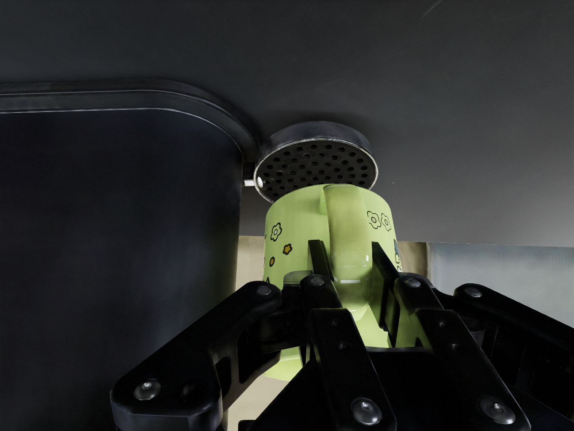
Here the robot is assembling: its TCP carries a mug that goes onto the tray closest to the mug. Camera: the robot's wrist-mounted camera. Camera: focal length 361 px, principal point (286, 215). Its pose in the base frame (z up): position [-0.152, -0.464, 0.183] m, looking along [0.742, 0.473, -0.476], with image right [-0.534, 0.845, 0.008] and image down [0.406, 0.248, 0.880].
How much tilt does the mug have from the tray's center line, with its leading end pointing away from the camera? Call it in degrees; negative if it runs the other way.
4
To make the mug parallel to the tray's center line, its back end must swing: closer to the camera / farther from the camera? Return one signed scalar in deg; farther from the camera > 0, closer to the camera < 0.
4
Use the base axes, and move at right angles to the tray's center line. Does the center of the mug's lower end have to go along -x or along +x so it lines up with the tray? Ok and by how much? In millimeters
+x, 7 mm
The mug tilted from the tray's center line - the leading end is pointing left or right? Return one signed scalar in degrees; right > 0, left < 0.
1
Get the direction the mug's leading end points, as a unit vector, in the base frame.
[0.05, 0.05, -1.00]
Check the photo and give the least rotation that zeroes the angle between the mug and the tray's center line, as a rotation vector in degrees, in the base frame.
[-3, 3, 0]
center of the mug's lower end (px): (327, 220)
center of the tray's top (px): (310, 180)
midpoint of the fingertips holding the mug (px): (341, 259)
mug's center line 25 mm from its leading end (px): (329, 253)
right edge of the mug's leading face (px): (390, 217)
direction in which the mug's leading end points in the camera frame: [0.01, -0.84, 0.54]
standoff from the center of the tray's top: 33 mm
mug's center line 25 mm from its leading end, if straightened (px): (329, 254)
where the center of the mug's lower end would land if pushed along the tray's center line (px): (324, 179)
